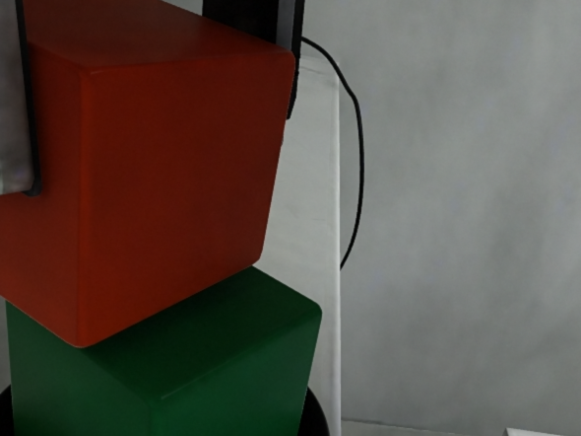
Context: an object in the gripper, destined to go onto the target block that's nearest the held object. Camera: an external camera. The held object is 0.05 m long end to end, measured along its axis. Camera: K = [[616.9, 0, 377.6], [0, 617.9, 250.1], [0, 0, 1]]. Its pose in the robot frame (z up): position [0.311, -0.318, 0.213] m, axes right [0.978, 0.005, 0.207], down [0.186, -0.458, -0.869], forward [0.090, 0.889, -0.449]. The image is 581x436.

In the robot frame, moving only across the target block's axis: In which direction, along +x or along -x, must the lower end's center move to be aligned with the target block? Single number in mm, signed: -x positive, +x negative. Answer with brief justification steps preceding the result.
Move right ≈ 15.0 mm, along [0.95, 0.31, 0.00]
Move to the far side ≈ -6.6 mm, along [-0.31, 0.95, 0.00]
x: 15.0 × 0.95 + -6.6 × -0.31 = 16.3 mm
So: -16.3
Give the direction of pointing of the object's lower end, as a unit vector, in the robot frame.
[-0.03, 0.02, -1.00]
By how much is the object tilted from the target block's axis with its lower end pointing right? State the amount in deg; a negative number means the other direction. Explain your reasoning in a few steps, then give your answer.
Lower end at (104, 251)
50 mm back along its center line: (112, 17)
If it were straight, that would be at (106, 15)
The difference has a component of 6.1 px right
At about 6.01 px/mm, that's 6.1 / 6.01 = 1.0 mm
Its rear end leans asin(1.0 / 50) = 1° that way, so its lower end points left
So: -1
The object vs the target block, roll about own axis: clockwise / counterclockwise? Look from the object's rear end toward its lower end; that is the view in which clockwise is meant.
Counterclockwise
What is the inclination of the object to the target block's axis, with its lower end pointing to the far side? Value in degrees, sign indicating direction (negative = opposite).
2
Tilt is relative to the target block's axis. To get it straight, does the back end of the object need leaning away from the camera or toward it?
Away from the camera
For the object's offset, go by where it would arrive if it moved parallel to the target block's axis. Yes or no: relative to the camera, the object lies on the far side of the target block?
Yes
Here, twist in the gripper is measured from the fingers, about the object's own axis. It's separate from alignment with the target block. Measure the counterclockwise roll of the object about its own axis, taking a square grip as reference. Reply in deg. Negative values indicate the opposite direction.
7
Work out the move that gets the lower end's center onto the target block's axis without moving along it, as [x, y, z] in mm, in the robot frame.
[16.3, -1.7, 0.0]
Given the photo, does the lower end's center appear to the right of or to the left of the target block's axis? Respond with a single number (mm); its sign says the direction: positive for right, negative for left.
-15.0
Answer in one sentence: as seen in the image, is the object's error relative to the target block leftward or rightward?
Its error is leftward.
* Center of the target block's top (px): (174, 294)
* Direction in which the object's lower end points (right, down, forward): [-0.23, 0.85, 0.47]
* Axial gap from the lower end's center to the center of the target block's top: 6.8 mm
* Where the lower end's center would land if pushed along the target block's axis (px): (104, 277)
